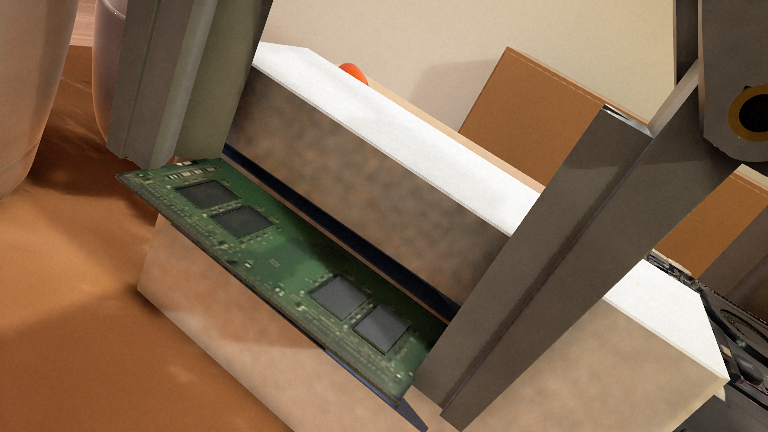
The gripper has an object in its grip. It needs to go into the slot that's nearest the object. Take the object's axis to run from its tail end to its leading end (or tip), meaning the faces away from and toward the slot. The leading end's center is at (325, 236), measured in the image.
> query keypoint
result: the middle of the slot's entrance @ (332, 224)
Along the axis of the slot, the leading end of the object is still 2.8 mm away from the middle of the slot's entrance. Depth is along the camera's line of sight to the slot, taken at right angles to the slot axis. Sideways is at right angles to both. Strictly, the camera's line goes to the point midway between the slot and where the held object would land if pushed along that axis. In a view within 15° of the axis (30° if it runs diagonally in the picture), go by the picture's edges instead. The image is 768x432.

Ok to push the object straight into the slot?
No. Shift the object 2.0 mm toward the top of the picture and 1.3 mm toward the viewer. Then guide it straight in.

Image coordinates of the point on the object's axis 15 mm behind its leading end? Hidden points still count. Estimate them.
(287, 256)

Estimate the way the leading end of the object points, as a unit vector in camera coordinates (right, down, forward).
[0.43, -0.23, 0.87]

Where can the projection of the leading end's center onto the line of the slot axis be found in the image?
(326, 227)

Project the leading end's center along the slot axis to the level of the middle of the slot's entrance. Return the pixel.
(332, 233)

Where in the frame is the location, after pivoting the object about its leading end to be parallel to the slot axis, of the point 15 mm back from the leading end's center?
(286, 255)
